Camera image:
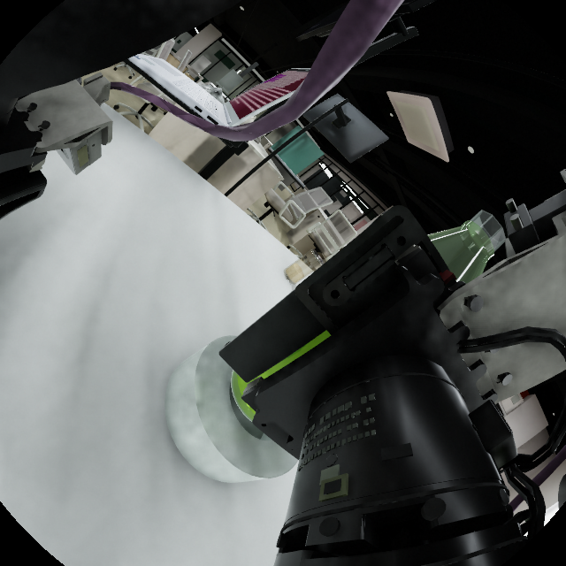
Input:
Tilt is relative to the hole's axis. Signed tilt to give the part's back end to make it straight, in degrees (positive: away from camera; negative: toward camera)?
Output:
+2°
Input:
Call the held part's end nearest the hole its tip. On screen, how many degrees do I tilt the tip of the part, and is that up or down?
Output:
3°, up
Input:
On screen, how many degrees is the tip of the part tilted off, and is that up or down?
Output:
3°, down
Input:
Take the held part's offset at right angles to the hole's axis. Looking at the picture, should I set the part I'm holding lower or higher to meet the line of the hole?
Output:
lower
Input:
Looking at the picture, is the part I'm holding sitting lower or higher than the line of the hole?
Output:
higher
